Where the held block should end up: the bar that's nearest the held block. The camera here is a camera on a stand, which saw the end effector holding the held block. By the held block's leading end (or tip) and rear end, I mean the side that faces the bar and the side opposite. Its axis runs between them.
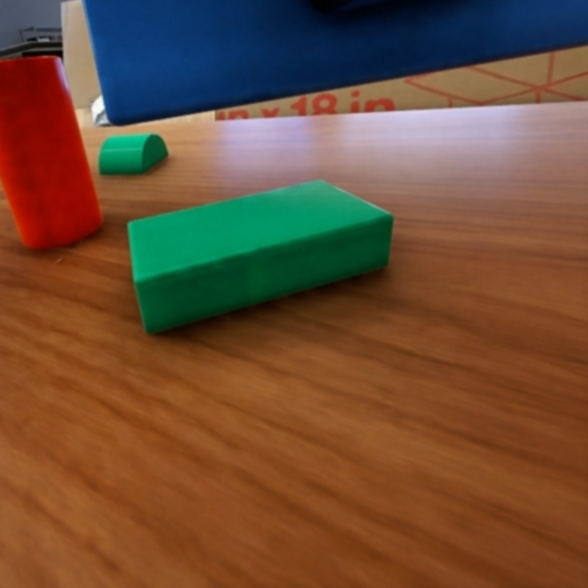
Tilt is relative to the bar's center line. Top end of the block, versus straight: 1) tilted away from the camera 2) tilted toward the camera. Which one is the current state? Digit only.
1

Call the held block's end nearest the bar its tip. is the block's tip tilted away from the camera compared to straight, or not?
no

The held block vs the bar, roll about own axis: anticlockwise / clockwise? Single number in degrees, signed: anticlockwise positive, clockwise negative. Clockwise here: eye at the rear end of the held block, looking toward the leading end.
1

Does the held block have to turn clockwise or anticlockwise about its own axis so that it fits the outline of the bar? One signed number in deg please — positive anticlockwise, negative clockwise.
-1

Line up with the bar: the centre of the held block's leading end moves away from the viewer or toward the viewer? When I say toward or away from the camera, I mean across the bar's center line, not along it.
Away

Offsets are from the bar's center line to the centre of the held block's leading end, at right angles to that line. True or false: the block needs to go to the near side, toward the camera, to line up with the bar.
False

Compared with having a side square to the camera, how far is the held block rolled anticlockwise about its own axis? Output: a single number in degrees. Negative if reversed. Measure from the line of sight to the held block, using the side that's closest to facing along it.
35

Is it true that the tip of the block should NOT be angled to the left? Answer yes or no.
no

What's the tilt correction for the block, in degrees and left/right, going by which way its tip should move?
3° left

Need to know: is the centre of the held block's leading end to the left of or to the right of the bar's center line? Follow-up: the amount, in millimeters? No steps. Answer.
Right, 13.2 mm

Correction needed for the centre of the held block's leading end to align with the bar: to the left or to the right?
Left
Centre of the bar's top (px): (248, 218)
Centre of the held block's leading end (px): (317, 89)
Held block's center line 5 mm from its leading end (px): (315, 52)
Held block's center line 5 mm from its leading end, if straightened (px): (317, 52)
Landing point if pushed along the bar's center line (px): (315, 273)
